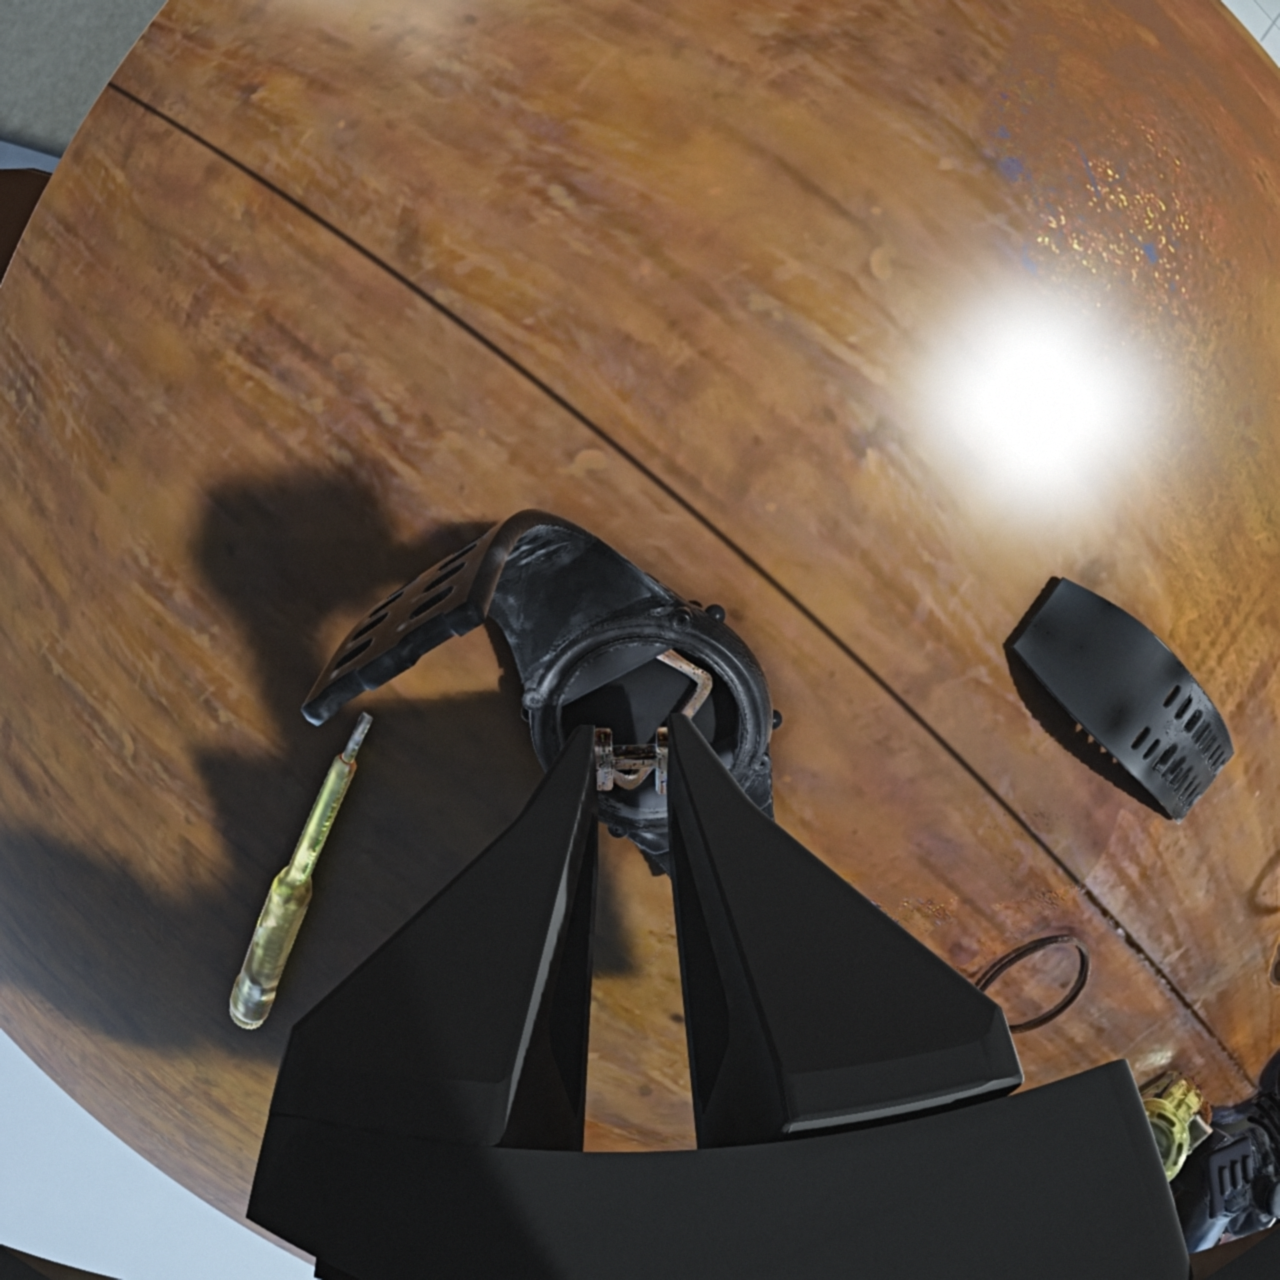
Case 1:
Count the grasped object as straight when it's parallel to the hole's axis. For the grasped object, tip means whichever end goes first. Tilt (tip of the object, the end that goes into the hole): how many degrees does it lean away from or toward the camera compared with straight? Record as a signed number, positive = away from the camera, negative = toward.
-18°
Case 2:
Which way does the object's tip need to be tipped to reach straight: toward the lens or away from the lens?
Away from the lens, by 18°.
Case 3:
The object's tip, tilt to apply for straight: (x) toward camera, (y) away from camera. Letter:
y
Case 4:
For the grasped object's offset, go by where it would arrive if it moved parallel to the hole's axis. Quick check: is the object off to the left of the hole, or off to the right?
It's off to the left.
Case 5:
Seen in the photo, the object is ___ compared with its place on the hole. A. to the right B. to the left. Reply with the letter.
B
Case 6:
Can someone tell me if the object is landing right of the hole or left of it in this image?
It's landing left of it.
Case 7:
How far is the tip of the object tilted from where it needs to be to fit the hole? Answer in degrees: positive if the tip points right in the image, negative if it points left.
-9°
